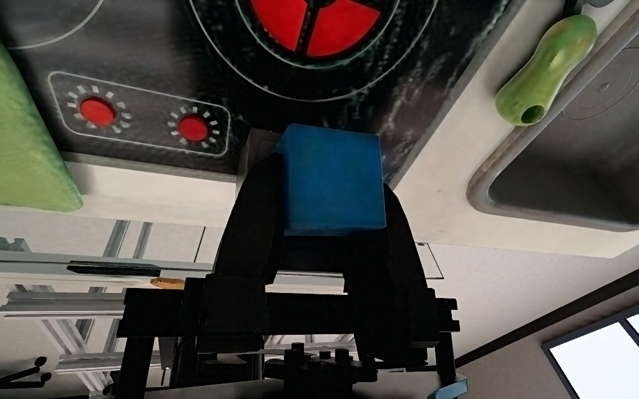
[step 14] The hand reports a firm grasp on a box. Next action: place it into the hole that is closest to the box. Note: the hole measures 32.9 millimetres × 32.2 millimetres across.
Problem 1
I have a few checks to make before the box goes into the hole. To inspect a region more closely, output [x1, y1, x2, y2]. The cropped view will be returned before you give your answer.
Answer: [210, 90, 400, 280]
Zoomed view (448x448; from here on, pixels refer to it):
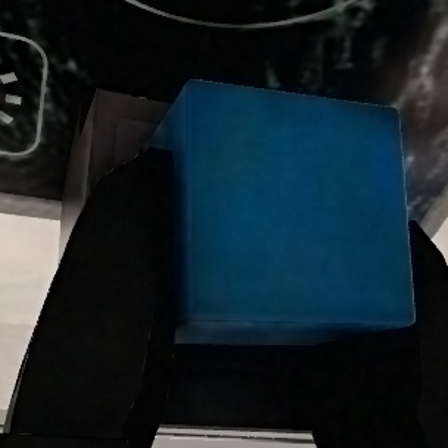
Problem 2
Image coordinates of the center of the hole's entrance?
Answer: (229, 249)
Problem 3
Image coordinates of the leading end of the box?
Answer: (227, 254)
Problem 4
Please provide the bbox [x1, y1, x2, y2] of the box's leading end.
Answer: [133, 158, 315, 346]
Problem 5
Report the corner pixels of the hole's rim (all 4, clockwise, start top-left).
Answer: (138, 141), (320, 174), (316, 354), (121, 338)
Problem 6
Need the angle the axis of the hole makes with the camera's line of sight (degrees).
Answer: 23°
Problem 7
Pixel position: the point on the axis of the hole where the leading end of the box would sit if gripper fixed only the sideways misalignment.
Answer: (233, 246)
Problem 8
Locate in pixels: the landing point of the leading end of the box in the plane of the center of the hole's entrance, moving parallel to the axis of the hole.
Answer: (223, 257)
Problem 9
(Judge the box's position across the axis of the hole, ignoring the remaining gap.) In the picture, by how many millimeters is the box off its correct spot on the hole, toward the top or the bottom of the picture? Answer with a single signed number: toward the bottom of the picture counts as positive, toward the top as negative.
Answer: +1.3 mm
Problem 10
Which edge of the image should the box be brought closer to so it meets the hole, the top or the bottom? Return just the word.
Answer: top
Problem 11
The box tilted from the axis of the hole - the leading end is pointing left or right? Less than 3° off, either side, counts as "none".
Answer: none
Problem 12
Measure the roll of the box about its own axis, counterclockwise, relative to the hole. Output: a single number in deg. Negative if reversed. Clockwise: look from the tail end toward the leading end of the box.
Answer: 4
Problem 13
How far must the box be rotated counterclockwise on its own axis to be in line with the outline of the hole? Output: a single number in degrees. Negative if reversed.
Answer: -4
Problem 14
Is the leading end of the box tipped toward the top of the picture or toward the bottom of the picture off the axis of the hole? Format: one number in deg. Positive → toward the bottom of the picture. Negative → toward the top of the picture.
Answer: 0
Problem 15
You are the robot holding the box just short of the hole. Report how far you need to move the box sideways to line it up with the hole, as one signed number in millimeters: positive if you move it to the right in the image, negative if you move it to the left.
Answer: +1.1 mm
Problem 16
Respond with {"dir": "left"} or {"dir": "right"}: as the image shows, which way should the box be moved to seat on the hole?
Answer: {"dir": "right"}
